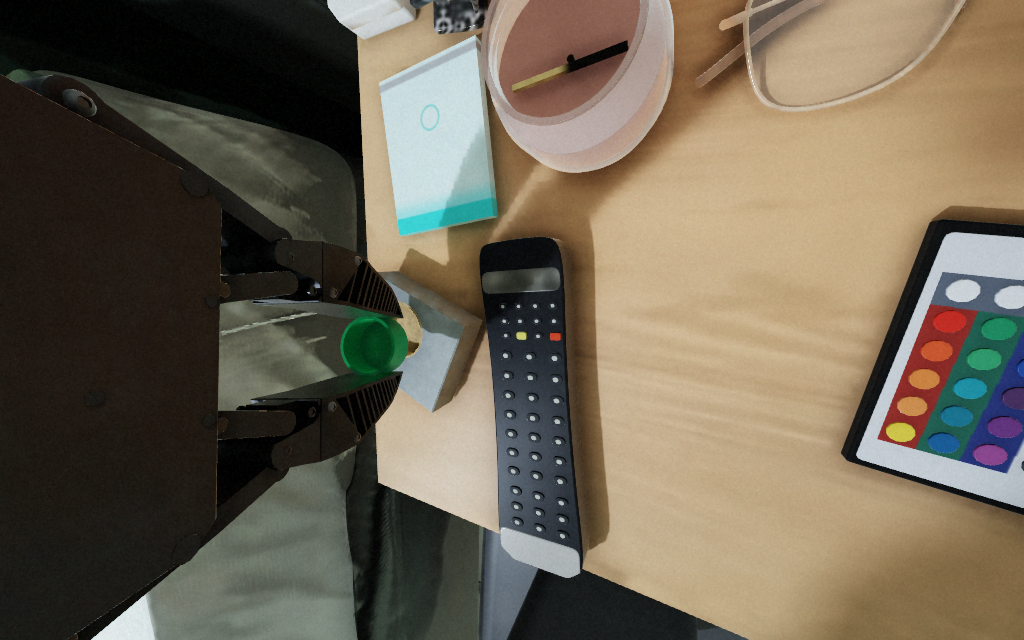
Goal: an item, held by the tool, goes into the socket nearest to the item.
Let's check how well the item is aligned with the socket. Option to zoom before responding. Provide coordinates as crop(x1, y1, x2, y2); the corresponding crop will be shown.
crop(330, 260, 480, 410)
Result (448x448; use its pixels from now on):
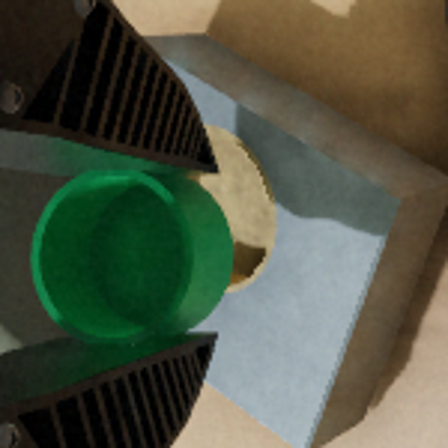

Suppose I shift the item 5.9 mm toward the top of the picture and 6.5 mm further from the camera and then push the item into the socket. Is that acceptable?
Not yet. Tilt the item's tail end 8° toward the bottom of the picture and 17° further from the camera, pivoting on its leading end. Then make that move, and slide it straight in.
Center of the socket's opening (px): (208, 209)
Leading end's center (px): (161, 254)
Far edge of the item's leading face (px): (87, 270)
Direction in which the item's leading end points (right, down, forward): [0.19, 0.04, 0.98]
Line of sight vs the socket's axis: 45°
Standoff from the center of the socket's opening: 20.6 mm
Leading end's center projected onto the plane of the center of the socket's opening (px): (239, 231)
